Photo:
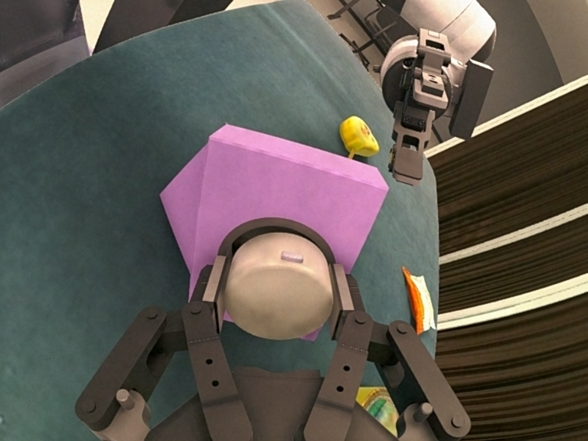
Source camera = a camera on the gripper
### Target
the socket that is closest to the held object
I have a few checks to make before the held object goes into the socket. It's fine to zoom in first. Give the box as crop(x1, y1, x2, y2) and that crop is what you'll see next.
crop(190, 170, 370, 350)
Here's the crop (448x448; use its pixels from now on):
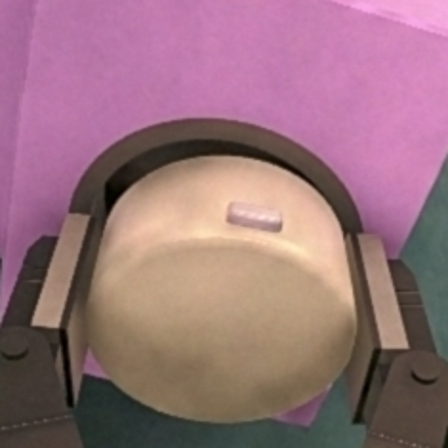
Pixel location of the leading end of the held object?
(223, 257)
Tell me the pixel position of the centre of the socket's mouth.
(213, 250)
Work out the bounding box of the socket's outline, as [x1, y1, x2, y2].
[89, 139, 342, 341]
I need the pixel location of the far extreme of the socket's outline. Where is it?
(199, 339)
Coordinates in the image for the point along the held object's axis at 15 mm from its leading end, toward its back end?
(221, 303)
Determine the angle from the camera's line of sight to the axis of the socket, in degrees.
39
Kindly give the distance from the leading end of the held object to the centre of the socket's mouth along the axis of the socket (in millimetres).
3.4
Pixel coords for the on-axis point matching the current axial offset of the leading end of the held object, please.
(211, 260)
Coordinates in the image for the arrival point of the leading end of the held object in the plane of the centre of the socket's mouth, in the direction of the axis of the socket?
(224, 248)
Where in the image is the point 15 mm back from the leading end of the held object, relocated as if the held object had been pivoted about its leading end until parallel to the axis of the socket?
(216, 302)
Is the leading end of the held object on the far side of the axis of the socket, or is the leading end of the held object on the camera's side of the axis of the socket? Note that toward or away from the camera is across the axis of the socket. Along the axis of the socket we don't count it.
camera's side
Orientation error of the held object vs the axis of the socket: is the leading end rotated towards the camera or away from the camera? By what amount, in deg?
1 degree towards
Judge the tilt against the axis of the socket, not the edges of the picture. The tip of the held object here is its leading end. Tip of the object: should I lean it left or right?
Right.
